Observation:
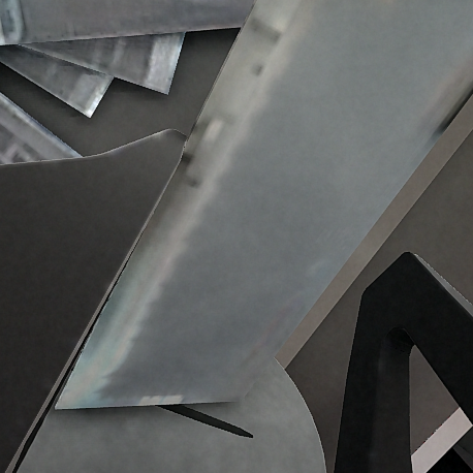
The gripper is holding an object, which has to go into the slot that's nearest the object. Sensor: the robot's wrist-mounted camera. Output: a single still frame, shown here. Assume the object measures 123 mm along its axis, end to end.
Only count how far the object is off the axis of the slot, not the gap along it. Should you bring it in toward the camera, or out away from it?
Out away from it
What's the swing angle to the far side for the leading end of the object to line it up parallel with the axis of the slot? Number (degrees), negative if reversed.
0
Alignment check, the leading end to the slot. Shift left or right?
right
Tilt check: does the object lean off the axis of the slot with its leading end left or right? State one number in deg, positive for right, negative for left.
0
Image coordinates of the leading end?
(159, 403)
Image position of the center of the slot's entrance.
(166, 404)
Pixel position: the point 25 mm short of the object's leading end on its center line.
(204, 332)
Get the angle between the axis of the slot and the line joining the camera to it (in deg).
44
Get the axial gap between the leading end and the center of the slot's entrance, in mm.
3.1
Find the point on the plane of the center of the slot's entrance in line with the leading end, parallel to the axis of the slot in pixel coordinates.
(153, 411)
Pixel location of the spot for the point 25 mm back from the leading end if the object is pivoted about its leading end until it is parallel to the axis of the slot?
(205, 332)
